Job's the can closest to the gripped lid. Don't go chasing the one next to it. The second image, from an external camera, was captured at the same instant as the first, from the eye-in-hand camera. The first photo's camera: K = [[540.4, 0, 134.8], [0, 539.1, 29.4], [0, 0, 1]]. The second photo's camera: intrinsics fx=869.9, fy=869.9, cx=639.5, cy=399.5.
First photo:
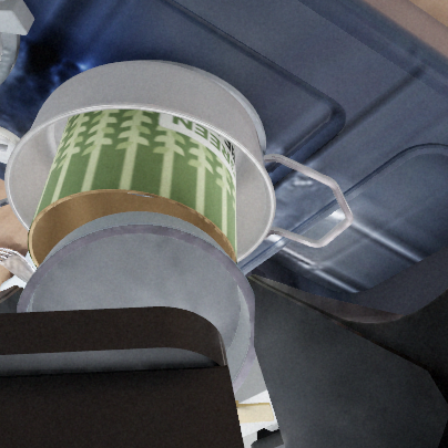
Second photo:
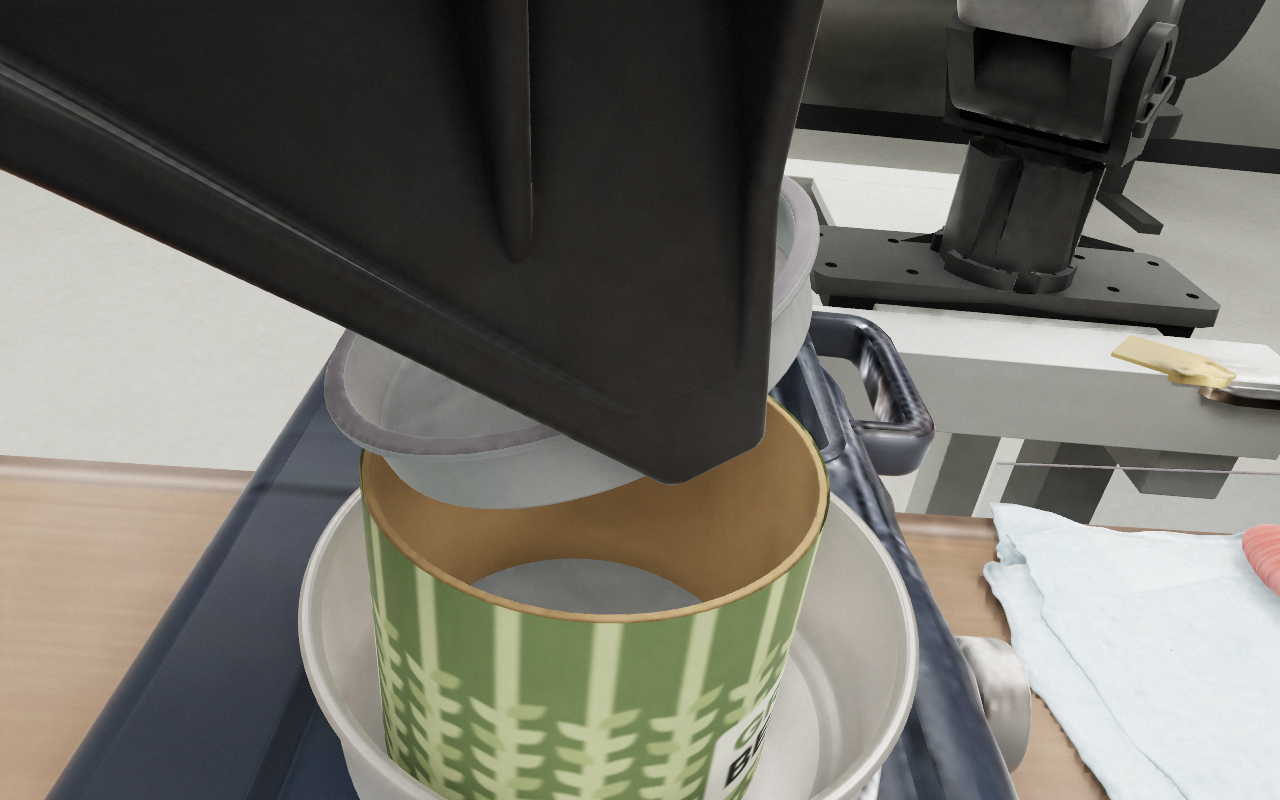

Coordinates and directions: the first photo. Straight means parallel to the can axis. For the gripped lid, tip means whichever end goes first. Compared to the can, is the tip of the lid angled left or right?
Left.

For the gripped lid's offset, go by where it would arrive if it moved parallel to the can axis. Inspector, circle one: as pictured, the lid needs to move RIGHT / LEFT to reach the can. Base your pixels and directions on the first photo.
Left

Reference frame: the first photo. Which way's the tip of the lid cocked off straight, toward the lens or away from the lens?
Away

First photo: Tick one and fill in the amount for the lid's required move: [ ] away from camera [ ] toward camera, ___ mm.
Away from camera, 0.7 mm

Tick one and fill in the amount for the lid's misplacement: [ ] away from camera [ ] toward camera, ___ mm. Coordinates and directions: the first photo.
Toward camera, 0.7 mm
